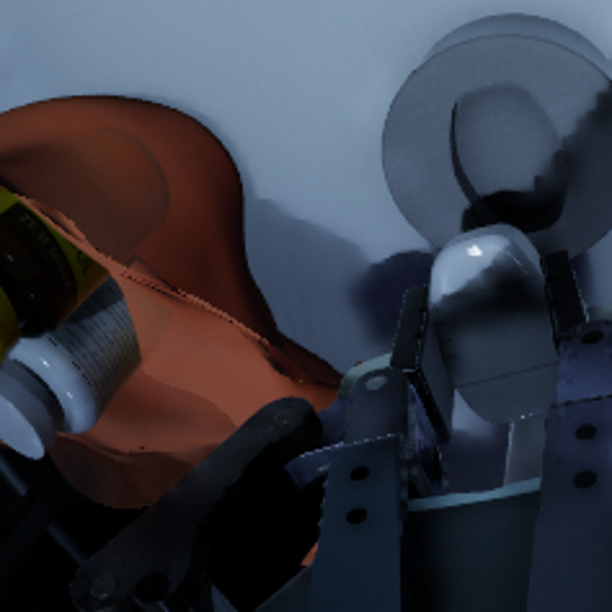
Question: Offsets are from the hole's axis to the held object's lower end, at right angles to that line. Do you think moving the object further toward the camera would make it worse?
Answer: No
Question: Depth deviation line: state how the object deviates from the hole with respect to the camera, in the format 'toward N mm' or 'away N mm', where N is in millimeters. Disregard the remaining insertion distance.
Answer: away 27.0 mm
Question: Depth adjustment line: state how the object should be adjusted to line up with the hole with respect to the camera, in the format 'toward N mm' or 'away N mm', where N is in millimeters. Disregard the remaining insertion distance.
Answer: toward 27.0 mm
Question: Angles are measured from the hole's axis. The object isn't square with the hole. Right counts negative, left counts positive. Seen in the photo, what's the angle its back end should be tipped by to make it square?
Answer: -3.0°
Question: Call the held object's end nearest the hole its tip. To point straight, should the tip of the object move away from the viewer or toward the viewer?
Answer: toward
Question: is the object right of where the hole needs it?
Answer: yes
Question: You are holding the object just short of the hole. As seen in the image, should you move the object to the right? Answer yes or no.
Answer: No
